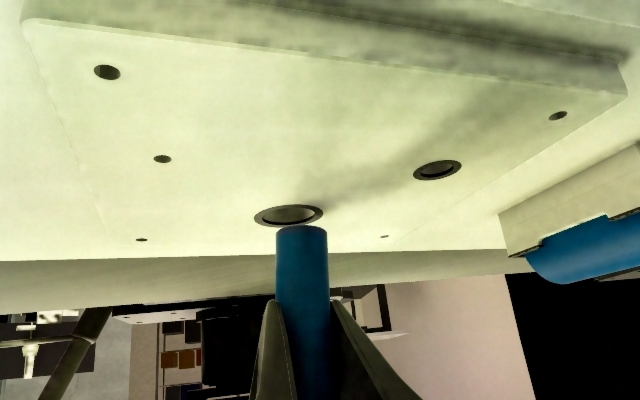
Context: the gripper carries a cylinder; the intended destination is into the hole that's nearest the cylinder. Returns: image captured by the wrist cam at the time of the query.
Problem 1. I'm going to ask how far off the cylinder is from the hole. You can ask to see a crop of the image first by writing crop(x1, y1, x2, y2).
crop(110, 70, 440, 400)
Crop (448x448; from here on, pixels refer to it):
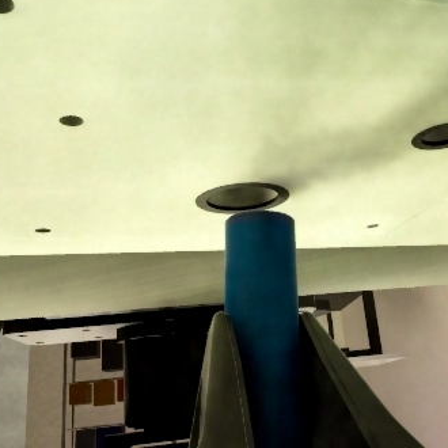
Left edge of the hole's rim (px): [206, 202]
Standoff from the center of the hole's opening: 6.5 mm
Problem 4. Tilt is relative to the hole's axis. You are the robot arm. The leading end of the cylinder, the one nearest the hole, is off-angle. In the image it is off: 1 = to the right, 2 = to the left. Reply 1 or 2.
1
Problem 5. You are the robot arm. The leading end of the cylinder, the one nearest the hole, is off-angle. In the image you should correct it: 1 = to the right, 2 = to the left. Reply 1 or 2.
2
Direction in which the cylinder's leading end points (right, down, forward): [-0.03, -0.93, 0.37]
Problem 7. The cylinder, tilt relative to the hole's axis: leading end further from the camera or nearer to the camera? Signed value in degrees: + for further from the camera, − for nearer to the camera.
+1
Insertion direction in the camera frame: [-0.10, -0.93, 0.35]
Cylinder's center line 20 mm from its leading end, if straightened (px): [268, 308]
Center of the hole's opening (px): [242, 199]
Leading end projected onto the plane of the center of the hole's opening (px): [257, 194]
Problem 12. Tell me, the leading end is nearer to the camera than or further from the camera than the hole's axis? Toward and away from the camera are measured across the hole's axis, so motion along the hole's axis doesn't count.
Nearer
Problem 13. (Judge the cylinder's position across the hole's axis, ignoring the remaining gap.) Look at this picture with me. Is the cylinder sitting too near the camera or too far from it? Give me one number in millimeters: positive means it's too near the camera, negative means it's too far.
+2.9 mm
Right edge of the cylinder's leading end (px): [294, 219]
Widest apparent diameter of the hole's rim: 72 px
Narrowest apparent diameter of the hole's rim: 23 px
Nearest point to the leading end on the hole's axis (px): [244, 225]
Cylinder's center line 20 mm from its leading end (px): [261, 308]
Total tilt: 4 deg
